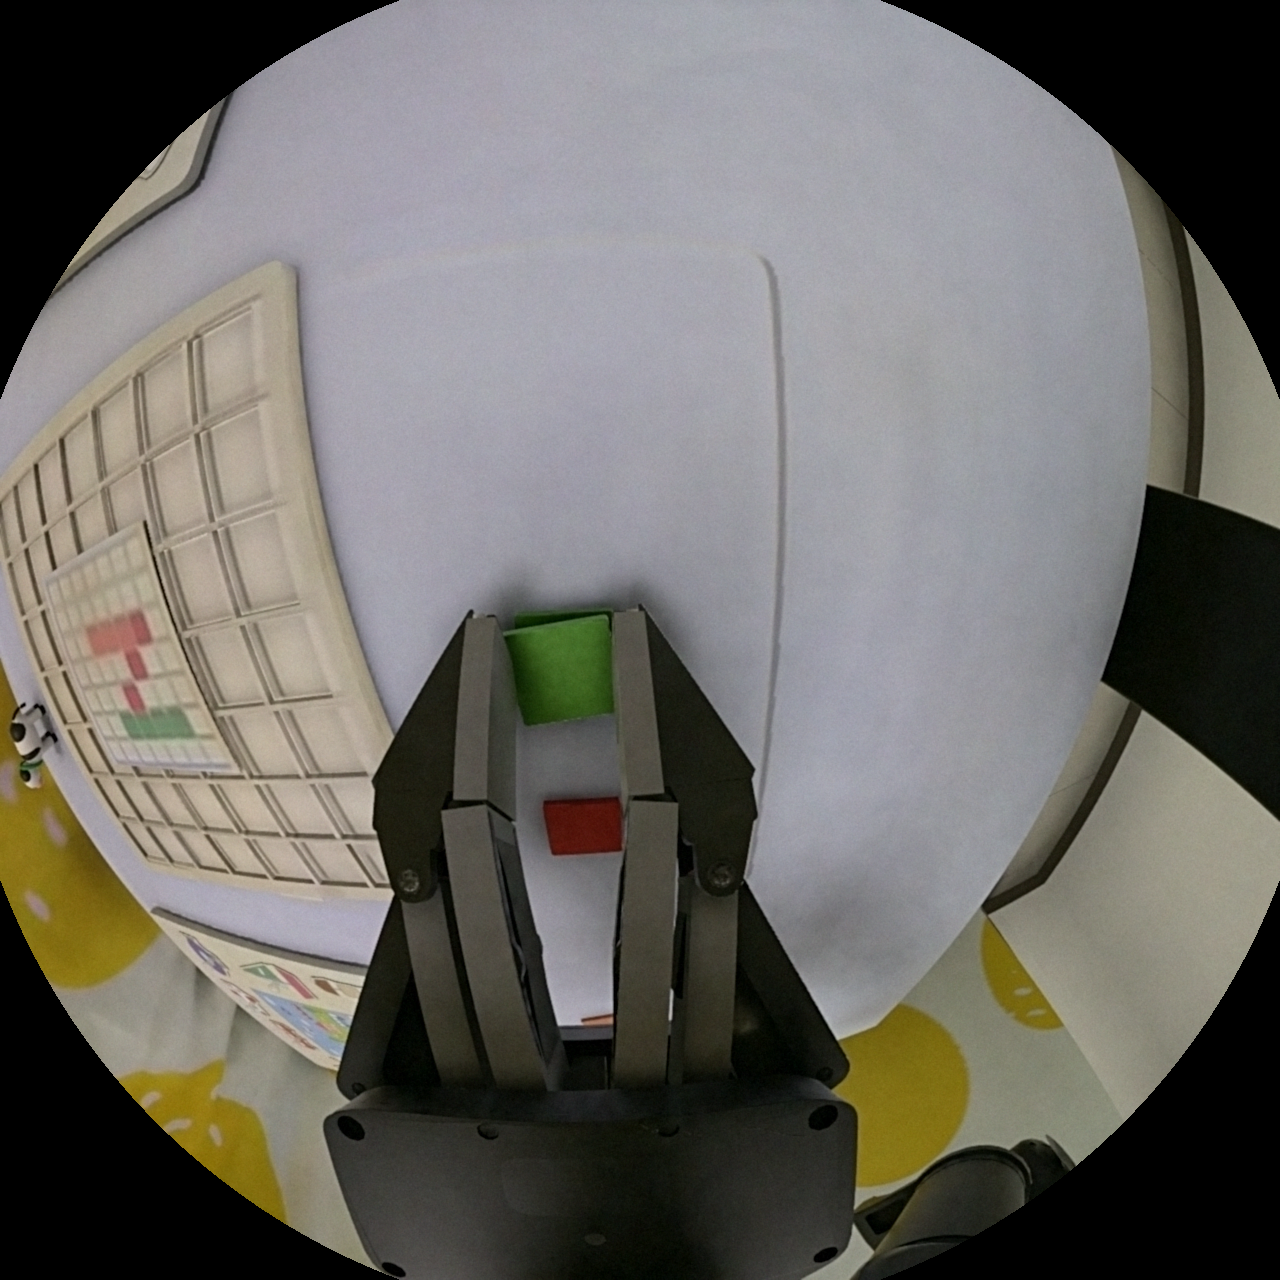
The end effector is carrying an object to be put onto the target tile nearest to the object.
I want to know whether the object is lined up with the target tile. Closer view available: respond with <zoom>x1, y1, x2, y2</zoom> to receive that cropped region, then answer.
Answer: <zoom>510, 580, 720, 790</zoom>
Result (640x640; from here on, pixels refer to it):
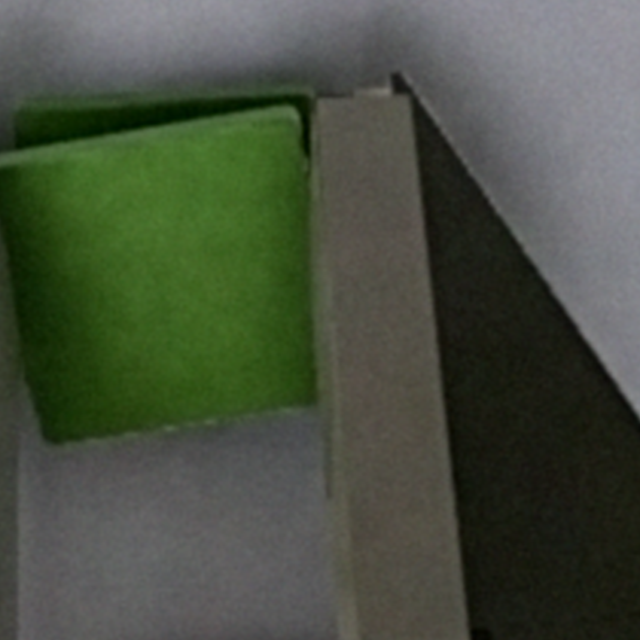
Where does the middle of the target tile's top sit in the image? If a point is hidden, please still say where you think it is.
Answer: [172, 239]
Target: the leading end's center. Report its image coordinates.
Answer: [163, 275]
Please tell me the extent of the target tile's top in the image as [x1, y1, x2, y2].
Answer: [10, 92, 323, 373]
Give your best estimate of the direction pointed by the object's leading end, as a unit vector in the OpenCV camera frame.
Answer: [-0.11, -0.43, 0.90]
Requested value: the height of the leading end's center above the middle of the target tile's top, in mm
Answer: 11.0 mm
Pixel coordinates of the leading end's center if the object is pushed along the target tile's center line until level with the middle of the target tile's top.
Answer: [166, 218]
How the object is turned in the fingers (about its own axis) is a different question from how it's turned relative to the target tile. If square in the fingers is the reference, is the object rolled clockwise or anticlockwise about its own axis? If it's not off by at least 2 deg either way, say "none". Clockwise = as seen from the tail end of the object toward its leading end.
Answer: anticlockwise
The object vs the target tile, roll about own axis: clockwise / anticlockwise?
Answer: anticlockwise
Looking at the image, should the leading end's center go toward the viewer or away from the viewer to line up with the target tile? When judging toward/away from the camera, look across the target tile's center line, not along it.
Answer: away
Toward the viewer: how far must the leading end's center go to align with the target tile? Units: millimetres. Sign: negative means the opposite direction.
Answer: -2.0
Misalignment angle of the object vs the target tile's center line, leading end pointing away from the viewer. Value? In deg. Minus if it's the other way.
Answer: -1.9
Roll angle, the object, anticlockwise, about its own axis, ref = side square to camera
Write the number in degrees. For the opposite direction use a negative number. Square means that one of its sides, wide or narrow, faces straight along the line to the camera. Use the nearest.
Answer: 15.6
